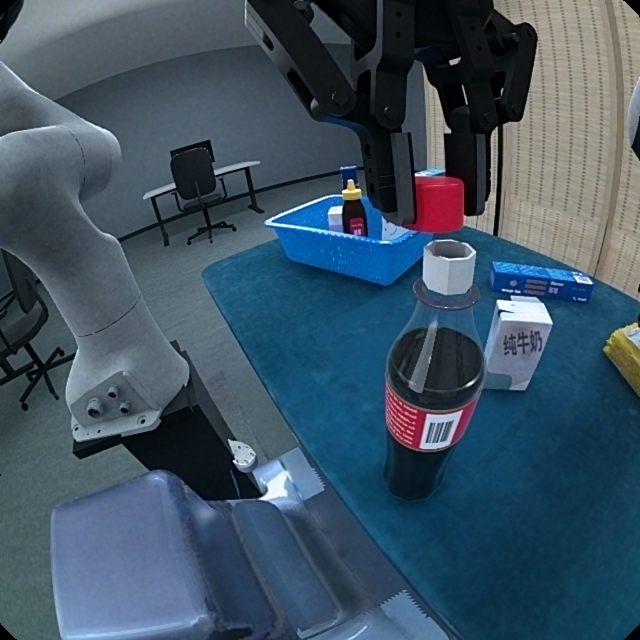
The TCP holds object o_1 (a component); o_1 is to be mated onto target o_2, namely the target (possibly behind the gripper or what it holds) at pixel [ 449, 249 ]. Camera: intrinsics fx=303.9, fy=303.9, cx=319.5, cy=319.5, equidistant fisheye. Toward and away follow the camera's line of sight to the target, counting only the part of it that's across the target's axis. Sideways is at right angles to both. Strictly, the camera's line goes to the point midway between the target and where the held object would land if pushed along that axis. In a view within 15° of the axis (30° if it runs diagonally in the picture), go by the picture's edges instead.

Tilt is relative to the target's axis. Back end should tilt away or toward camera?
toward
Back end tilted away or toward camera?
away
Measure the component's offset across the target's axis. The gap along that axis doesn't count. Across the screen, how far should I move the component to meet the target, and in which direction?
9 mm to the right
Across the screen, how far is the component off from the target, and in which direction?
9 mm to the left
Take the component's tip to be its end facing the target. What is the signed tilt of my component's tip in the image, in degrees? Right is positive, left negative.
1.6°
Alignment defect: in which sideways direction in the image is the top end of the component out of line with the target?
Left
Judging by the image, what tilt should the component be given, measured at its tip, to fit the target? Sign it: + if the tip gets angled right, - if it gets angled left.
-1.6°
